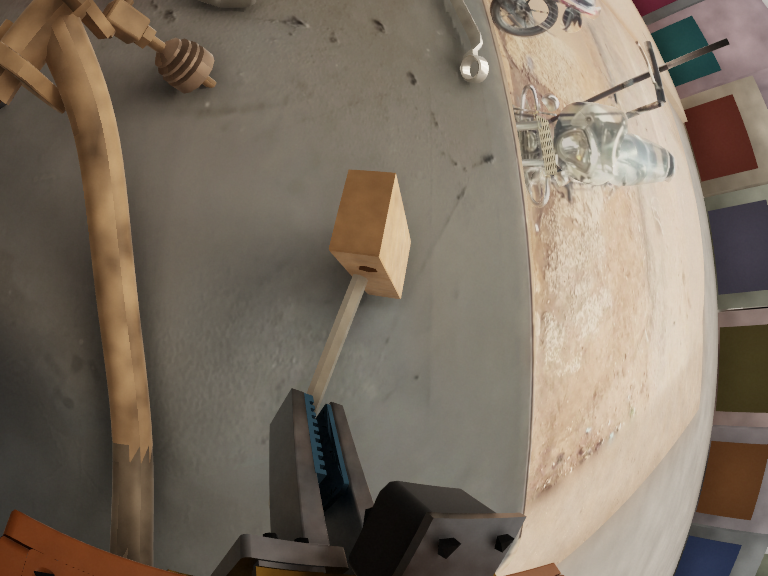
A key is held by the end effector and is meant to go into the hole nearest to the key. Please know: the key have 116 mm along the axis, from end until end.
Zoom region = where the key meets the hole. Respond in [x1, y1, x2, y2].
[320, 260, 420, 360]
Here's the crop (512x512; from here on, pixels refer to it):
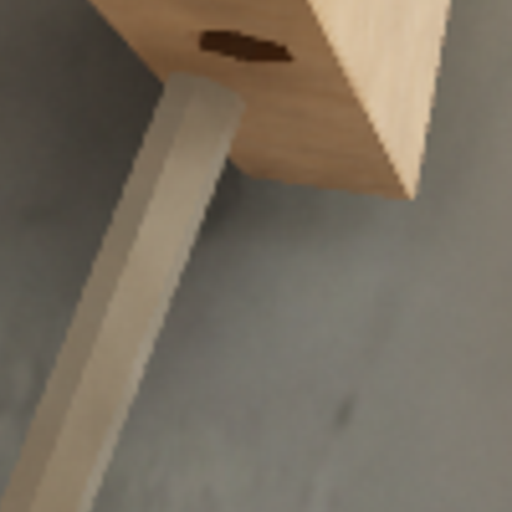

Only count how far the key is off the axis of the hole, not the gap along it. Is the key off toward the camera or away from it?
away

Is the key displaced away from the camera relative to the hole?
Yes

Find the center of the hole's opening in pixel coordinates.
(240, 47)

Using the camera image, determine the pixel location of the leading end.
(208, 89)

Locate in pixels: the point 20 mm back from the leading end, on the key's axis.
(123, 308)

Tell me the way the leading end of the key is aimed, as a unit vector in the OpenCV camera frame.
[0.34, -0.91, 0.23]

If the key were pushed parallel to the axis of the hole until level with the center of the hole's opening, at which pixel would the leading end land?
(212, 67)

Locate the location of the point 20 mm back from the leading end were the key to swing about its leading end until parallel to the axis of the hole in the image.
(161, 319)

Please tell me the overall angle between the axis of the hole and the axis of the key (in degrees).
9.7
